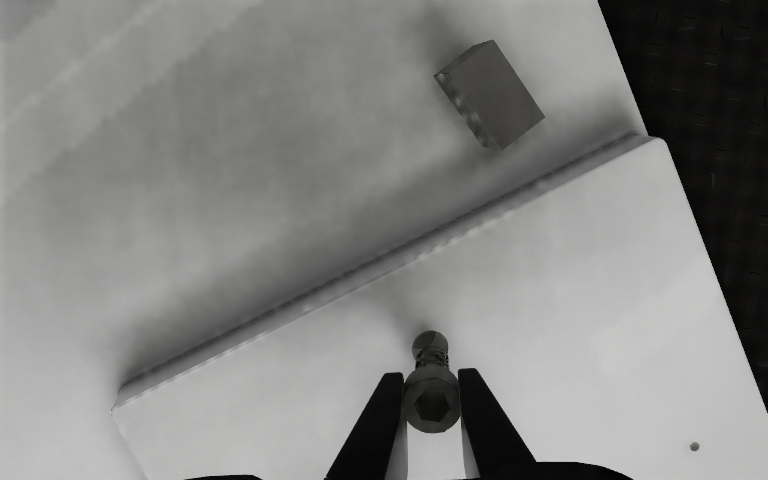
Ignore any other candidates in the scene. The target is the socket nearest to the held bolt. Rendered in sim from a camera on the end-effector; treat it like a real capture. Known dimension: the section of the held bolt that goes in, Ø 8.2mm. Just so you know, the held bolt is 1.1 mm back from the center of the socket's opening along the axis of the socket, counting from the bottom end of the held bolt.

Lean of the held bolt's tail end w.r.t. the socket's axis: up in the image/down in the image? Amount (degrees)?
1.2° down
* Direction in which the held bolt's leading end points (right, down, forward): [0.06, -0.18, 0.98]
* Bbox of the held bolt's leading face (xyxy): [415, 345, 449, 376]

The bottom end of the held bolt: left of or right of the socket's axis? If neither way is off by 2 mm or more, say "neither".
neither

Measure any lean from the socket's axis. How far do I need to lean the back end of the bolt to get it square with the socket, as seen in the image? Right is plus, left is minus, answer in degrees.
12.7°

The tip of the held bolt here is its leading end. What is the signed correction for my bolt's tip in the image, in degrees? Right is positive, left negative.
-12.7°
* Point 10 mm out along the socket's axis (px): (439, 361)
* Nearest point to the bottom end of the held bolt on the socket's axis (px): (431, 349)
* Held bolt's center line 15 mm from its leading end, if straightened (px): (446, 381)
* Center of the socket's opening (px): (430, 348)
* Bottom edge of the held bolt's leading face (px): (432, 377)
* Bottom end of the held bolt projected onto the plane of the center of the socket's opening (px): (431, 359)
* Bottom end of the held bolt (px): (432, 361)
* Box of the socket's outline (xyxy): [412, 330, 447, 366]

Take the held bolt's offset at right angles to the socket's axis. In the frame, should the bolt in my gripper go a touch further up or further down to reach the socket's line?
up
